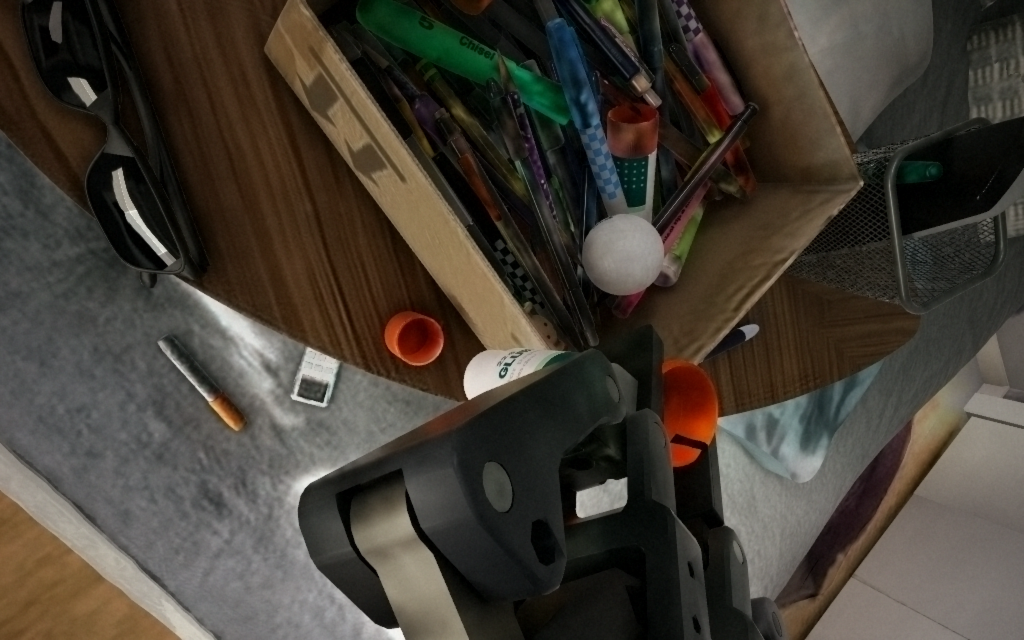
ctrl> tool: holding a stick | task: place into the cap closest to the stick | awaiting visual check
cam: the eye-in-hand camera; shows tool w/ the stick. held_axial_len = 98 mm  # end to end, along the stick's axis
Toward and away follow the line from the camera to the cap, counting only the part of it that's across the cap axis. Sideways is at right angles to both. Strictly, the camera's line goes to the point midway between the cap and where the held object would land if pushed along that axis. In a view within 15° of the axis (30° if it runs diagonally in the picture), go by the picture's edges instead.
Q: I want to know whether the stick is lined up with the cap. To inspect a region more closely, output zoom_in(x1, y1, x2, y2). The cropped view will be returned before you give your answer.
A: zoom_in(310, 220, 540, 450)
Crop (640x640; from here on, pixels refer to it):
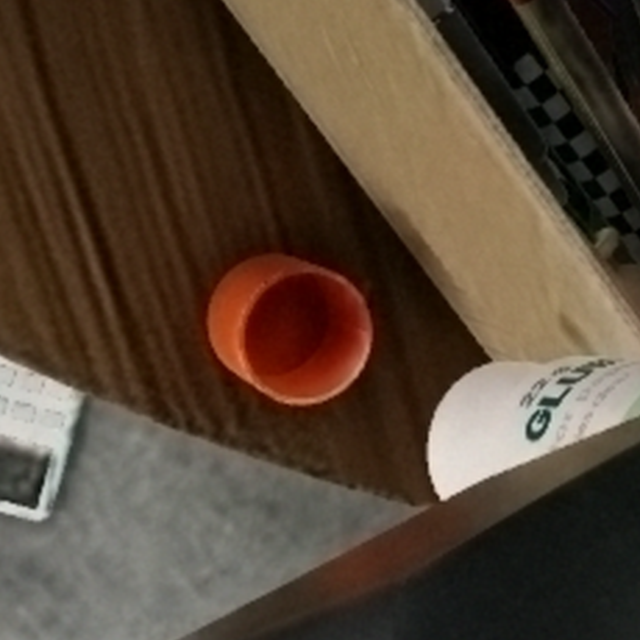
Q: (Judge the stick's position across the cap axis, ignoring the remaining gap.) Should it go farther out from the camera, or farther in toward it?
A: Farther out from the camera, 4 mm.
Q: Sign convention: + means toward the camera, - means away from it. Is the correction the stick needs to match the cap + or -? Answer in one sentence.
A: The correction is -.
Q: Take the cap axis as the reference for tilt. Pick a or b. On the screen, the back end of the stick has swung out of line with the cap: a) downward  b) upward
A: b
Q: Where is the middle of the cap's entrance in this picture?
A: [306, 336]
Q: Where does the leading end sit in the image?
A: [505, 447]
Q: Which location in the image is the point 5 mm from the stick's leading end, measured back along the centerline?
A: [522, 450]
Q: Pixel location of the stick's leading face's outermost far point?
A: [571, 481]
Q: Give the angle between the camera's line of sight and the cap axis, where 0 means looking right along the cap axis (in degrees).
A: 19.4
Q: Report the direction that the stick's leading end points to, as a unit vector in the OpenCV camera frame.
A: [-0.51, 0.00, 0.86]
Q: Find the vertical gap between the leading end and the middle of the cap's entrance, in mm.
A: 104
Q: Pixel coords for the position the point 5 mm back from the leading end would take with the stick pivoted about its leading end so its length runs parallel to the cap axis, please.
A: [519, 455]
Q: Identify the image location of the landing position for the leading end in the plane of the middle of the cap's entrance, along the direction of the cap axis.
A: [285, 332]
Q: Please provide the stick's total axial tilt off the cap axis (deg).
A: 8.6
